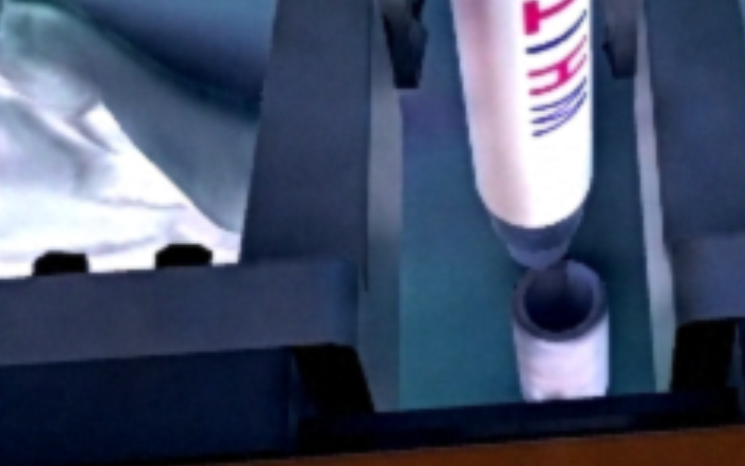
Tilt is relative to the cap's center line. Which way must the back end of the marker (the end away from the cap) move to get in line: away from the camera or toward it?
Away from the camera
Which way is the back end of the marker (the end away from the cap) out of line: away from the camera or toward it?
Toward it
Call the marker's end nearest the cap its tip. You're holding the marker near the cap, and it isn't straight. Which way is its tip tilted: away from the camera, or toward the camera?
away
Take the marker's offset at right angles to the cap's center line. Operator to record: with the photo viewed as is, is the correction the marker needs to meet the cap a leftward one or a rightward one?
Rightward
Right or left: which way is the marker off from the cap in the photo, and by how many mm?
Left, 2 mm
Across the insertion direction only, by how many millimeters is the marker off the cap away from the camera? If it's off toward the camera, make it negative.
+2 mm
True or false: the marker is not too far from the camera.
False
